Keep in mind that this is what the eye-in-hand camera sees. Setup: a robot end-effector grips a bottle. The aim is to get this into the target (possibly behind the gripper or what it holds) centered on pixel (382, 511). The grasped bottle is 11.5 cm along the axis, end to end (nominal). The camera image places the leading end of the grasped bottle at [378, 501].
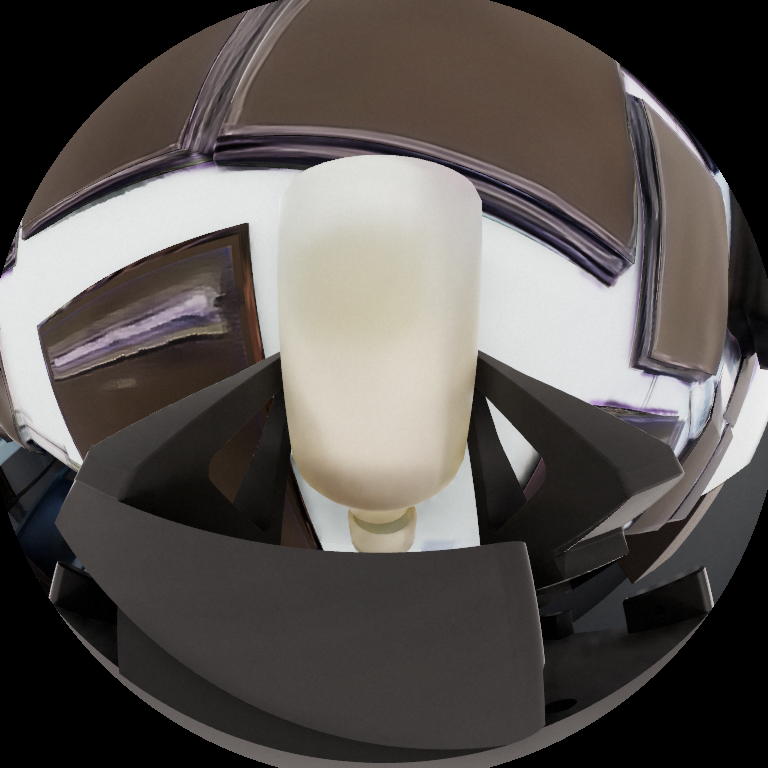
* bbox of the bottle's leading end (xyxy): [348, 482, 408, 523]
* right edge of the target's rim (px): [413, 510]
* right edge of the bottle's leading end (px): [408, 501]
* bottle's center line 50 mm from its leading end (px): [378, 392]
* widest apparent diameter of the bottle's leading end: 60 px
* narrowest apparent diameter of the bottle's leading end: 41 px
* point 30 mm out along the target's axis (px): [382, 457]
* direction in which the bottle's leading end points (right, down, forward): [-0.01, 0.94, 0.34]
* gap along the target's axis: 6.0 mm
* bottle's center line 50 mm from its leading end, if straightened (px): [376, 392]
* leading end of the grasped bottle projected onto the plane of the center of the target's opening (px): [378, 510]
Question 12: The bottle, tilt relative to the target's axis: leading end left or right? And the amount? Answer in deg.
left, 1°
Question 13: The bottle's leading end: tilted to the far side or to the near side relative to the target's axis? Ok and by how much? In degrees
near side, 1°
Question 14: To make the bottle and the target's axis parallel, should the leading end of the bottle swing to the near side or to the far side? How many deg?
far side, 1°
